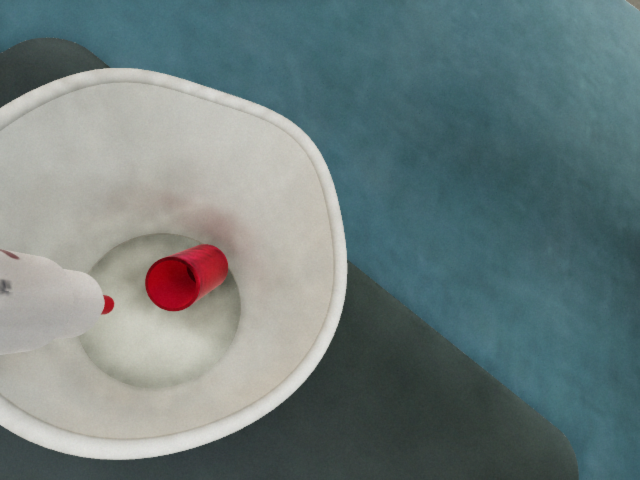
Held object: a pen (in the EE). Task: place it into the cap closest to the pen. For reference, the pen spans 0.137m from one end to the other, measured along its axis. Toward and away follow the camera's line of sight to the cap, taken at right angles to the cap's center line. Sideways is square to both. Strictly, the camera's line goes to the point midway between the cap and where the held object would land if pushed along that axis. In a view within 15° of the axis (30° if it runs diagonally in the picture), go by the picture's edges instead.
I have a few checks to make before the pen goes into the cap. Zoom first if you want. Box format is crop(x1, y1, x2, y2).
crop(0, 140, 290, 430)
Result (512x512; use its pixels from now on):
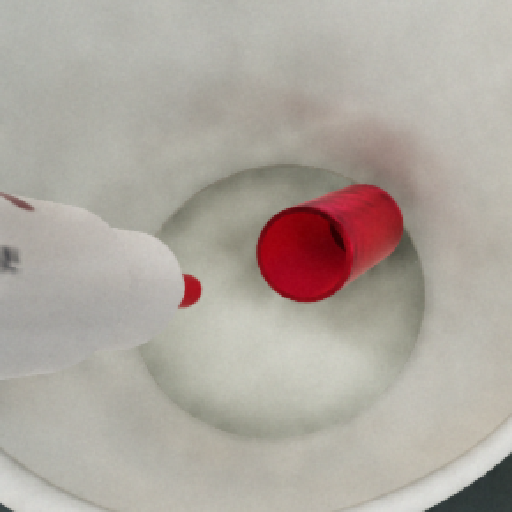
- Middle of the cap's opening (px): (303, 255)
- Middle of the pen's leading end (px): (190, 291)
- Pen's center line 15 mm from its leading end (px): (112, 289)
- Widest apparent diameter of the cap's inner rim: 86 px
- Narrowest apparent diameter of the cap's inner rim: 82 px
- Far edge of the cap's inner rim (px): (266, 273)
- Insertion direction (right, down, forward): [0.04, -0.10, 0.99]
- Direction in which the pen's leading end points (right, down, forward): [0.02, 0.17, 0.99]
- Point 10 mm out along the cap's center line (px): (276, 269)
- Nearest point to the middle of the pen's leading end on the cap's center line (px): (206, 305)
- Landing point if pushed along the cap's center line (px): (291, 244)
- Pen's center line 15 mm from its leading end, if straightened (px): (107, 329)
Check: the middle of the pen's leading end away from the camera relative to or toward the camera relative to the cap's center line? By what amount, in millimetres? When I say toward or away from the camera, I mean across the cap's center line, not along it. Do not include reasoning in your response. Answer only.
0.9 mm away
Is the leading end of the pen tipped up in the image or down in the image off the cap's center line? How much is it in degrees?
13.1° down
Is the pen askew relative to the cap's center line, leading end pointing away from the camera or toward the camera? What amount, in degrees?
8.1° away
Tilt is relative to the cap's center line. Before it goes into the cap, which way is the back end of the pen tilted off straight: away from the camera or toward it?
The back end is tilted 8.1° toward the camera.
